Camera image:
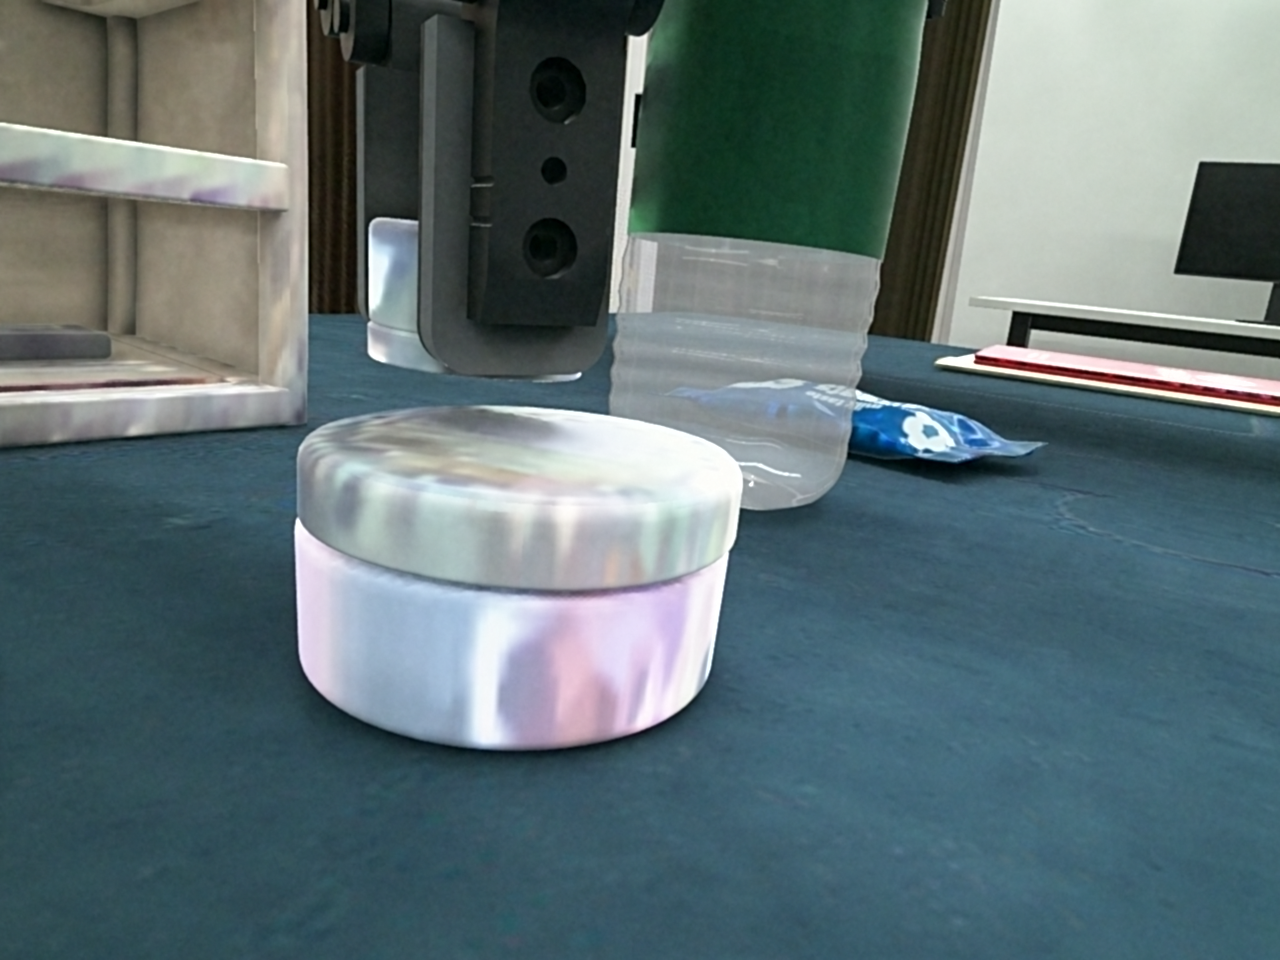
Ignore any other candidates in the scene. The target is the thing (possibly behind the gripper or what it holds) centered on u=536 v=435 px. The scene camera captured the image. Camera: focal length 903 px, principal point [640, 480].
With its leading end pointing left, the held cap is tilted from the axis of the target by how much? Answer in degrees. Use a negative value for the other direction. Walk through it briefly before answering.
Leading end at [477, 368]
10 mm back along its center line: [480, 296]
If it were straight, that would be at [480, 296]
The difference has a component of 0.3 px left
At about 7.35 px/mm, that's 0.3 / 7.35 = 0.0 mm
Its top leans asin(0.0 / 10) = 0° that way
Answer: 0
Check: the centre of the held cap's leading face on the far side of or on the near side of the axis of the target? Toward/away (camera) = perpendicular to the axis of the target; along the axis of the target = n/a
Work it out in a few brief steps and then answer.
Leading end at [477, 368], target at [536, 435]
Gap along the axis ≈ 7.8 mm
Pushed straight on, it lands at [474, 422]
Its miss has a component of 8.2 px to the far side
Scale that way ≈ 1.41 px/mm
Offset = 8.2 / 1.41 = 5.8 mm
Answer: far side
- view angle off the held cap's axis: 82°
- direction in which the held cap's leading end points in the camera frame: [-0.09, 0.96, 0.25]
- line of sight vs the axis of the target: 78°
